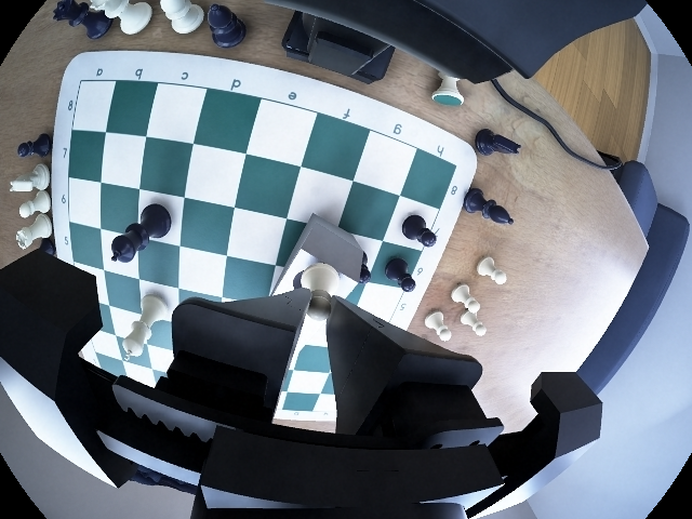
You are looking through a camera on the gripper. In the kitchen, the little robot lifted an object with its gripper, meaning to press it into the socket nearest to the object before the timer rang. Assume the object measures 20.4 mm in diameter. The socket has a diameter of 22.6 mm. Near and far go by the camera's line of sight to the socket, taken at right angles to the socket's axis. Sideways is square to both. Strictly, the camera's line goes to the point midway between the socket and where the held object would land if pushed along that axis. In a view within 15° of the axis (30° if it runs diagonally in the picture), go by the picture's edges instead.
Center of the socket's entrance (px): (311, 286)
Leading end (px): (320, 278)
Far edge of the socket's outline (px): (306, 300)
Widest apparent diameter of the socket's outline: 39 px
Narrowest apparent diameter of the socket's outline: 31 px
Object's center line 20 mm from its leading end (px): (319, 300)
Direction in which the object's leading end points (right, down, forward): [-0.05, -0.46, 0.89]
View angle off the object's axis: 31°
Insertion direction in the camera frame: [0.13, -0.50, 0.86]
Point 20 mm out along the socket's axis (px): (303, 308)
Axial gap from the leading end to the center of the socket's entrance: 0.003 m
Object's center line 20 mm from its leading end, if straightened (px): (311, 301)
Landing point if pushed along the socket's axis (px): (321, 275)
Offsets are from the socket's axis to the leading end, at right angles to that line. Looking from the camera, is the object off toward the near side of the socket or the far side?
Near side
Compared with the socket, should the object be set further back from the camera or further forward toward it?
Further back
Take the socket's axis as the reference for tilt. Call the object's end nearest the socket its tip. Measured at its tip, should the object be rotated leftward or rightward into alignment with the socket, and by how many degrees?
Rightward, 9°
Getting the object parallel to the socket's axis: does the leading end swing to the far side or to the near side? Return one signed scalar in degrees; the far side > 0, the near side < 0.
-6
